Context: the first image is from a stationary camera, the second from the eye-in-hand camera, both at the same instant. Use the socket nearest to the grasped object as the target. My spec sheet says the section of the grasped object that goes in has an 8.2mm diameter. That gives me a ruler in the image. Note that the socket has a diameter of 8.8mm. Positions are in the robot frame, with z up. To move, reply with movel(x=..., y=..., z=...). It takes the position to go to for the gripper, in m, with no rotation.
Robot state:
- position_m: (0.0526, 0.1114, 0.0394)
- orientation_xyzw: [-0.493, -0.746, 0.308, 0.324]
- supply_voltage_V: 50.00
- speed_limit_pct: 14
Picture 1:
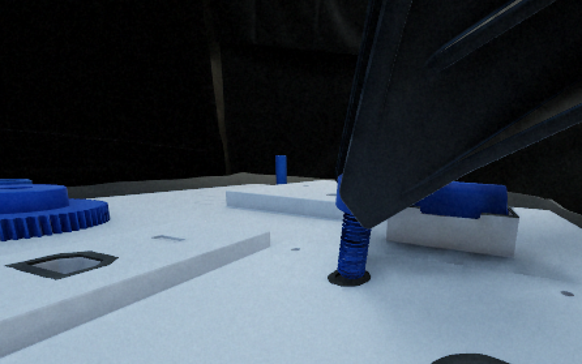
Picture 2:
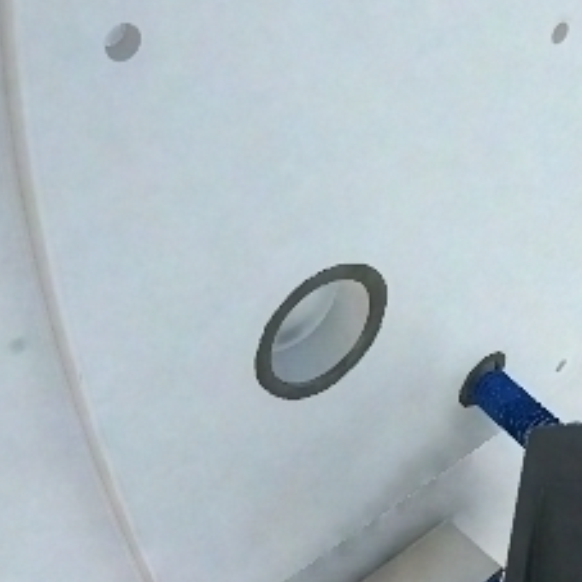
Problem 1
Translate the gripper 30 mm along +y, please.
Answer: movel(x=0.0526, y=0.1414, z=0.0394)

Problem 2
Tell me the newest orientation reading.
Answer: [-0.493, -0.746, 0.308, 0.324]
